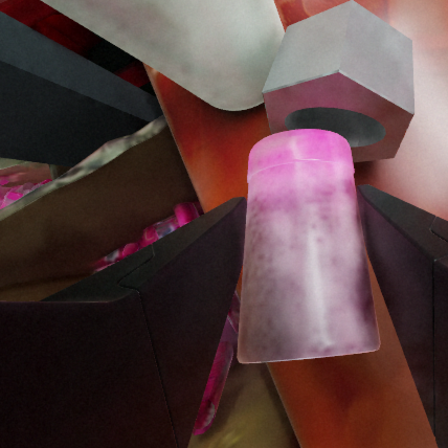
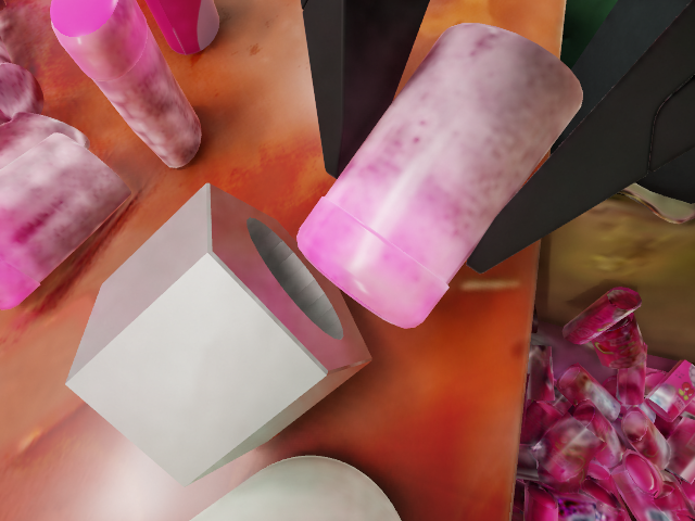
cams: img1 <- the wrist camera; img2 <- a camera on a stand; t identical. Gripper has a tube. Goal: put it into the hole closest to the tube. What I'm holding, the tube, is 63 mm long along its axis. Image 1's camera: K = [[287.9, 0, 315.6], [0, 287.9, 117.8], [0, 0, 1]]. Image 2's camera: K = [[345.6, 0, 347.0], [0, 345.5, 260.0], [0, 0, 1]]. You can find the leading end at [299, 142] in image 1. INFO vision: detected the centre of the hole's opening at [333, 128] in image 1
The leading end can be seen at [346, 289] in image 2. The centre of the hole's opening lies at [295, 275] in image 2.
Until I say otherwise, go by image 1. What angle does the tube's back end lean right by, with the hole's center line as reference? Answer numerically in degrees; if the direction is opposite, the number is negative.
14.3
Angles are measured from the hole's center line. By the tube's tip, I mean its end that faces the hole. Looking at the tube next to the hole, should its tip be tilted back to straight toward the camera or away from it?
Its tip should be tilted back toward the camera.
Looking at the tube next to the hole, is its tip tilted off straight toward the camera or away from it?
Its tip is tilted off away from the camera.
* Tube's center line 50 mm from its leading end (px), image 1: [306, 295]
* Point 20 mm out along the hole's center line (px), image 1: [325, 174]
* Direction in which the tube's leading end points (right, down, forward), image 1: [-0.08, -0.79, 0.61]
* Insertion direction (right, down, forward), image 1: [0.18, -0.79, 0.59]
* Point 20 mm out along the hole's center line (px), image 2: [353, 225]
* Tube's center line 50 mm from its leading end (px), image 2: [473, 115]
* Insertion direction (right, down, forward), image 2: [-0.76, 0.64, 0.15]
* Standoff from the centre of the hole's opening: 9.1 mm
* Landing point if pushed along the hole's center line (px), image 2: [318, 312]
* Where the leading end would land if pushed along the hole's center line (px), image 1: [304, 123]
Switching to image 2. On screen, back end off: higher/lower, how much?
Higher, 13.8°
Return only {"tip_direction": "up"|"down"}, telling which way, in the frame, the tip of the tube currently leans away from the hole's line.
{"tip_direction": "down"}
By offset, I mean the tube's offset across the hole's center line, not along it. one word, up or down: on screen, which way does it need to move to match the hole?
up
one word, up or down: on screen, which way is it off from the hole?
down
